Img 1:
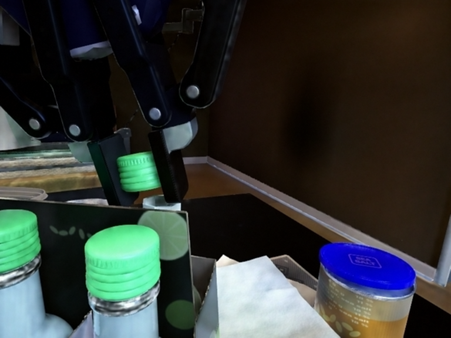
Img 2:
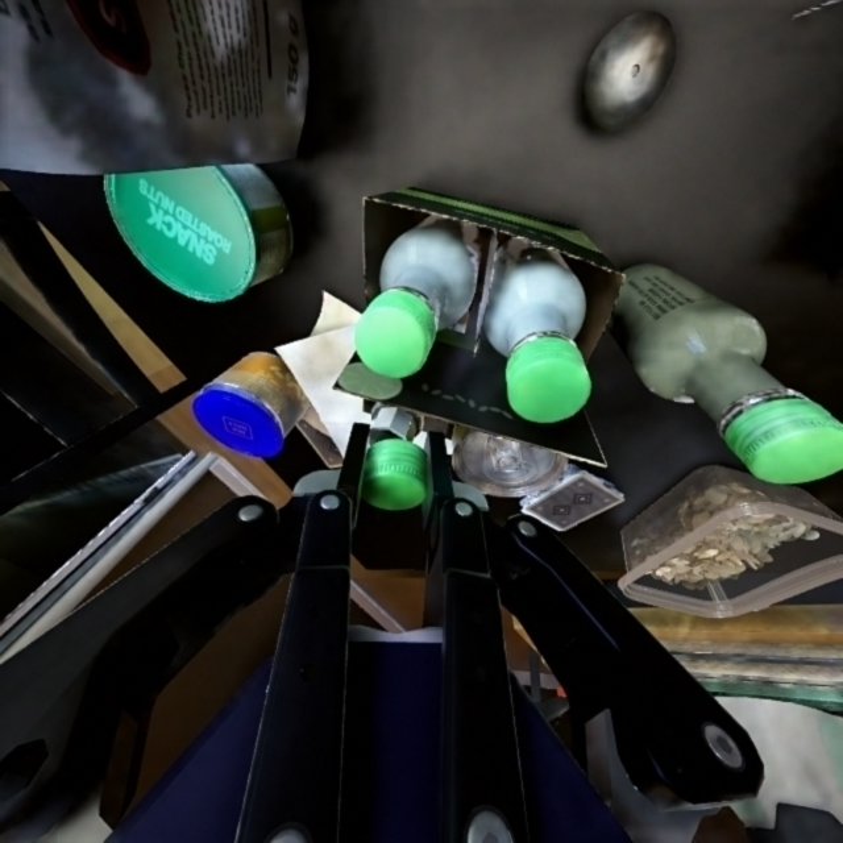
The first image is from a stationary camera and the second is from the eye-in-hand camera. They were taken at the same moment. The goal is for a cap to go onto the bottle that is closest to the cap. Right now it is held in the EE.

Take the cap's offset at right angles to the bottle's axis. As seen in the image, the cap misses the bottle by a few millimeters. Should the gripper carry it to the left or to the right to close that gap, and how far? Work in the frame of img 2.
To the left, 5.7 mm

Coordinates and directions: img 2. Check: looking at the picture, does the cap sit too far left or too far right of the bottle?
Too far right

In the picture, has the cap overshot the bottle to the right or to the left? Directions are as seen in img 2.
It has overshot to the right.

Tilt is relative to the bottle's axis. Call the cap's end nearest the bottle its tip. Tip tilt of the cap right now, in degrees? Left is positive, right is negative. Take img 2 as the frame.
+13°

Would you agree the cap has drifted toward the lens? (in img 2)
Yes

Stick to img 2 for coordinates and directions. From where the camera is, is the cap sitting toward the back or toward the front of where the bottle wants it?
front
